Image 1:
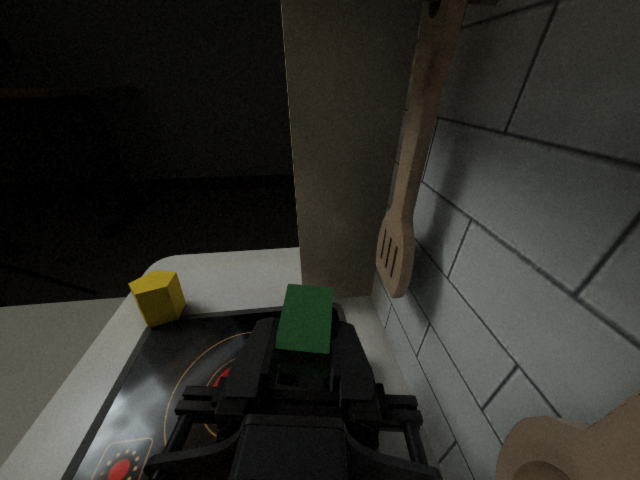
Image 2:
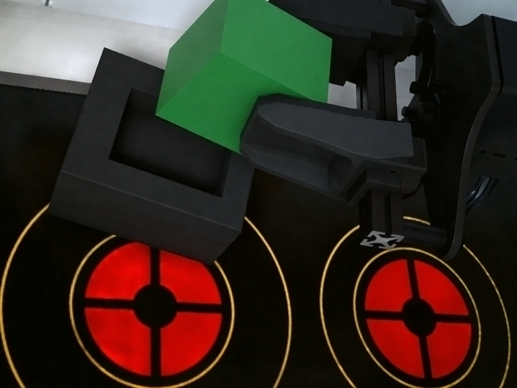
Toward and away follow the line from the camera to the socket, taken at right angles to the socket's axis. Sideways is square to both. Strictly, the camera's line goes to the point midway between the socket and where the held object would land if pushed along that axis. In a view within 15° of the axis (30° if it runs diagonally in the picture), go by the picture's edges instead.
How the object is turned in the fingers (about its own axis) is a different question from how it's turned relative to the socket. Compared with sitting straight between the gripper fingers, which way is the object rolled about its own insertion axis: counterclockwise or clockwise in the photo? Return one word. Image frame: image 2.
clockwise
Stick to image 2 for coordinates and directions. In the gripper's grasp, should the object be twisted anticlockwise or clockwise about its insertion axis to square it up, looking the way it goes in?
Anticlockwise
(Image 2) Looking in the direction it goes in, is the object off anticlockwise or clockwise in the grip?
clockwise
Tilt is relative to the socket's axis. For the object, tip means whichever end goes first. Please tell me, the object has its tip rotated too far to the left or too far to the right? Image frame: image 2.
Too far to the left.
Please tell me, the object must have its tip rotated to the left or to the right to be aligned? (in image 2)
To the right.
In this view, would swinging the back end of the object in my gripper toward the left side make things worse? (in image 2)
No
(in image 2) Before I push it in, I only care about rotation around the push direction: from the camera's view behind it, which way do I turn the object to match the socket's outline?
Clockwise
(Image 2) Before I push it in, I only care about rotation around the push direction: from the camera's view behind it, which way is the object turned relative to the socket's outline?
Counterclockwise
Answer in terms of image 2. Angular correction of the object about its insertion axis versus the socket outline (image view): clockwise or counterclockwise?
clockwise
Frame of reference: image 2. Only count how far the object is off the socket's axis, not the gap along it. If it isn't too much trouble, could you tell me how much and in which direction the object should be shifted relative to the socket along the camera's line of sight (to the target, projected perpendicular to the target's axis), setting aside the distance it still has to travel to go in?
4.5 mm toward the camera
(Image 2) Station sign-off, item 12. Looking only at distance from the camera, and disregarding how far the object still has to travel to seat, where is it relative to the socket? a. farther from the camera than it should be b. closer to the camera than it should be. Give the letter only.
a
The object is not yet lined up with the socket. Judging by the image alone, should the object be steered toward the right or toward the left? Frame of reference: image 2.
Toward the left
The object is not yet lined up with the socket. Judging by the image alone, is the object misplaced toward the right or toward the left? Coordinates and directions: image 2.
Toward the right
